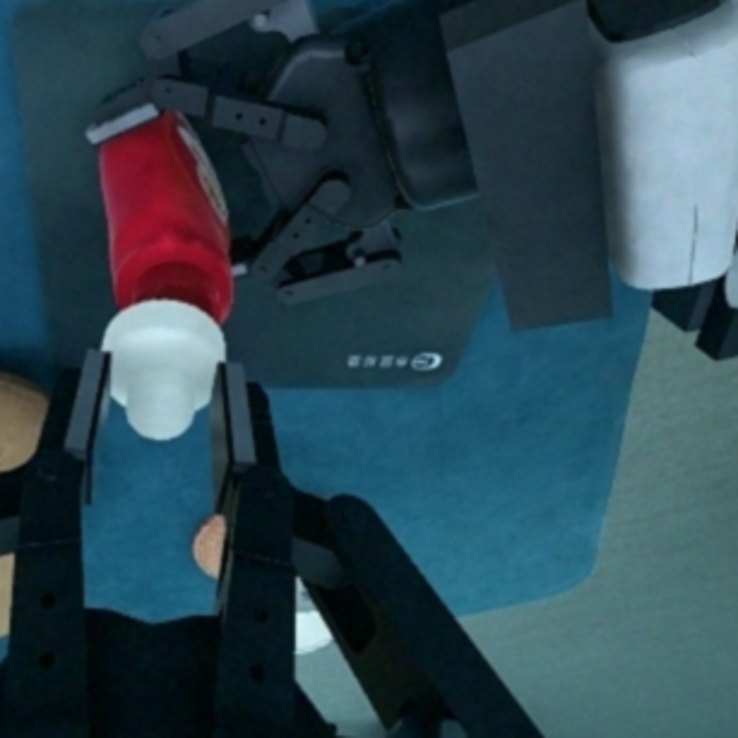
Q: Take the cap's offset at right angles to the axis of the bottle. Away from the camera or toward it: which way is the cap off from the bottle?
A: away
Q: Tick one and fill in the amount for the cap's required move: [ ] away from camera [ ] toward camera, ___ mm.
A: Toward camera, 2.6 mm
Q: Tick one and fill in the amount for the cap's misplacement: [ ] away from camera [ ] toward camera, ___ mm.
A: Away from camera, 2.6 mm
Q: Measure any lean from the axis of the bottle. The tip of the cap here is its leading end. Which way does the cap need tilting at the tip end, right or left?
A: Left
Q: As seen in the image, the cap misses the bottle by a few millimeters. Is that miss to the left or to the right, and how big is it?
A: To the left, 4.6 mm
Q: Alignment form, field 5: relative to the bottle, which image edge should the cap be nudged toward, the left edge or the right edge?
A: Right edge
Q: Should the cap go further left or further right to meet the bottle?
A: right
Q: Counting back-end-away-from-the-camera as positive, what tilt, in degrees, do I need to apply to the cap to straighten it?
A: -3 degrees
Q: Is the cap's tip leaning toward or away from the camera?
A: It's leaning toward the camera.
